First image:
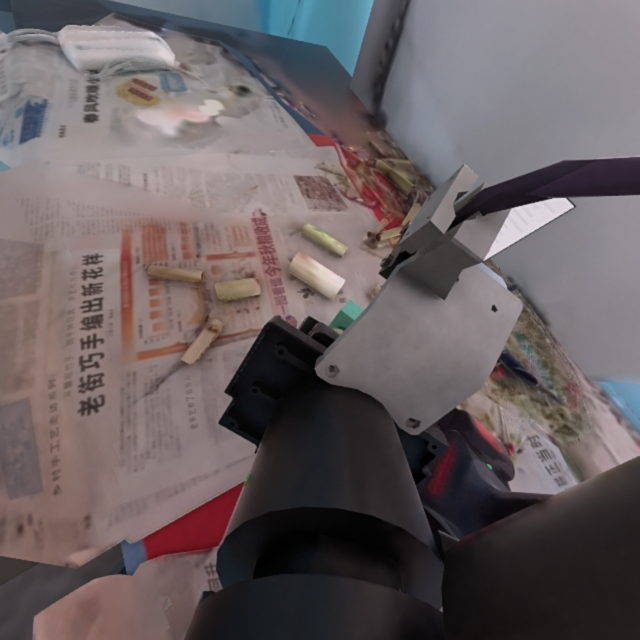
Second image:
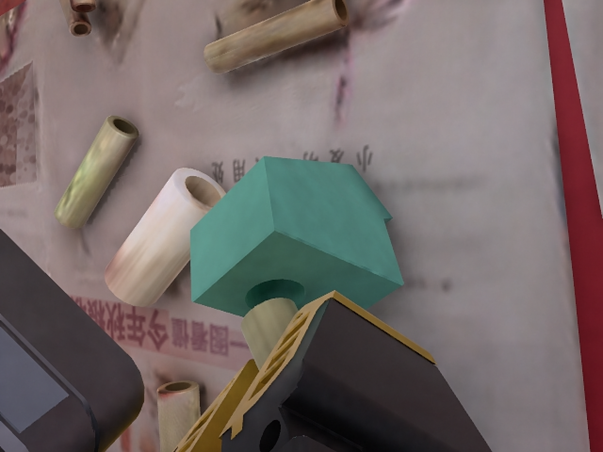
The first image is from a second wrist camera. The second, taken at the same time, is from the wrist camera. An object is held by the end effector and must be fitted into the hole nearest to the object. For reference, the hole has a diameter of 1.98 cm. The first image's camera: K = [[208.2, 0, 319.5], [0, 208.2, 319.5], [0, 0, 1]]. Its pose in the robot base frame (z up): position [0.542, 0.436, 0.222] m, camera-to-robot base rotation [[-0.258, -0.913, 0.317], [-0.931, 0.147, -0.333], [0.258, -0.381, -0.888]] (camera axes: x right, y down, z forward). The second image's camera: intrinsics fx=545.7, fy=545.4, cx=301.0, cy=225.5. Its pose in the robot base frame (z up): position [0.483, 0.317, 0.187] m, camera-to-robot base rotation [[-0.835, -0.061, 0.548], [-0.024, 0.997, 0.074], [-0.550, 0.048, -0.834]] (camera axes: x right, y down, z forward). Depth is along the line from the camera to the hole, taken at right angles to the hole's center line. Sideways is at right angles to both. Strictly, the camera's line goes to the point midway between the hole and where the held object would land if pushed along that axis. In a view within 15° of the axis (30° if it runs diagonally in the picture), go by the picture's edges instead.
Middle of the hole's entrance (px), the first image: (341, 335)
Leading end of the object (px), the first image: (338, 335)
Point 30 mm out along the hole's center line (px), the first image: (329, 351)
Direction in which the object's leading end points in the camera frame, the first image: [0.32, -0.63, 0.71]
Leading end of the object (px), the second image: (268, 316)
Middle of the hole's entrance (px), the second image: (275, 296)
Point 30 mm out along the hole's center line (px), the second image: (287, 383)
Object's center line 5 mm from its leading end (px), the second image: (274, 328)
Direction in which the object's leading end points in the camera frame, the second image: [-0.41, -0.68, 0.60]
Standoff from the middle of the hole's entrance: 6.4 mm
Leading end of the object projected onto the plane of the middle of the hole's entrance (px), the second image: (266, 299)
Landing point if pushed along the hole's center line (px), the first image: (340, 332)

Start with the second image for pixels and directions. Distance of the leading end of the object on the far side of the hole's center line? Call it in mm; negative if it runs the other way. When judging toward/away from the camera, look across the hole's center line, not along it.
0.6

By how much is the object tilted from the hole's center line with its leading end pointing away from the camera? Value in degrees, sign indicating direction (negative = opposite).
1.0

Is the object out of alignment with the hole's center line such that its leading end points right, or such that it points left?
Left

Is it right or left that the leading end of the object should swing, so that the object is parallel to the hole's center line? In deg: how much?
Right, 15.9 degrees

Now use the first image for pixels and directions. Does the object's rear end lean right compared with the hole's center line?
Yes

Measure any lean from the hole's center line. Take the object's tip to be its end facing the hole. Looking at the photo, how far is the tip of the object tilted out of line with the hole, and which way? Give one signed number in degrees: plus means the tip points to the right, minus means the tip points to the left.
-10.8°
